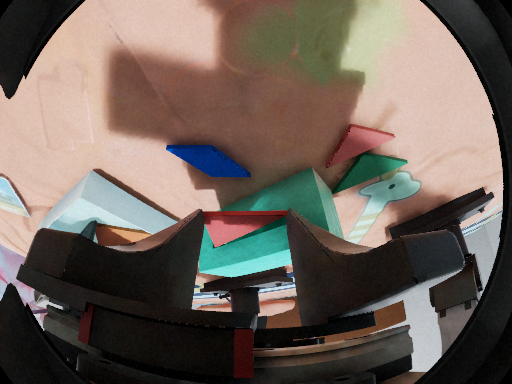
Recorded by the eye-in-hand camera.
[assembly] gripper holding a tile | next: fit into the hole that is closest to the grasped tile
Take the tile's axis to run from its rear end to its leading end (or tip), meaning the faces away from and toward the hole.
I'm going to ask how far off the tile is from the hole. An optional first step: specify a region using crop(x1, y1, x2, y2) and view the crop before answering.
crop(180, 140, 370, 330)
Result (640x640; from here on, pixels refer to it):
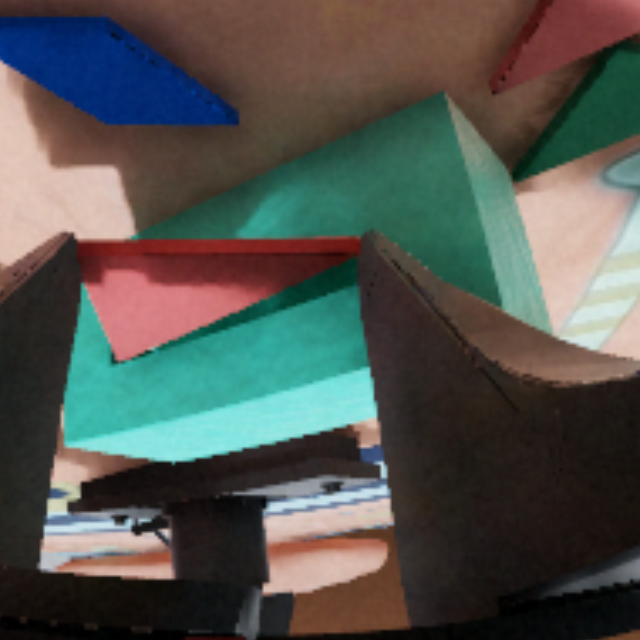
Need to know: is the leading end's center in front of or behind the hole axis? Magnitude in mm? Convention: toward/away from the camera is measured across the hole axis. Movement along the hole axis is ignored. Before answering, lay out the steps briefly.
Leading end at (222, 310), hole at (231, 311)
Gap along the axis ≈ 6.8 mm
Pushed straight in, it lands at (239, 317)
Its miss has a component of 10.0 px toward the viewer
Scale that way ≈ 3.02 px/mm
Offset = 10.0 / 3.02 = 3.3 mm
Answer: 3.3 mm in front
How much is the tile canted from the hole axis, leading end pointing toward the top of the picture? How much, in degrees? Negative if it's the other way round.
-1
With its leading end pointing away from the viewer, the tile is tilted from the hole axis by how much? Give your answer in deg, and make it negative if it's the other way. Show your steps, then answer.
If it were straight, the tile would be seen about 42° from end-on
It's seen about 52° from end-on
Its rear end leans 52 - 42 = 10° away from the viewer, so its leading end points toward the viewer
Answer: -10
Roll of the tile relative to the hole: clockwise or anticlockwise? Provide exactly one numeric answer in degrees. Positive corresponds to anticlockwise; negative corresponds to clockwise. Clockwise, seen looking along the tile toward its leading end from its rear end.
0
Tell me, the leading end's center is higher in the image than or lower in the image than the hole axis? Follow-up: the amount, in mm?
0.5 mm lower
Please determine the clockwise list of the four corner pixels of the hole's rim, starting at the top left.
(109, 338), (384, 237), (391, 272), (109, 367)
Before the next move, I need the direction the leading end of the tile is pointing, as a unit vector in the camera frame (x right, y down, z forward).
[0.70, 0.41, 0.58]
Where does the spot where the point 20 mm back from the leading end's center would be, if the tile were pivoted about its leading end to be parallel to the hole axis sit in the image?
(166, 288)
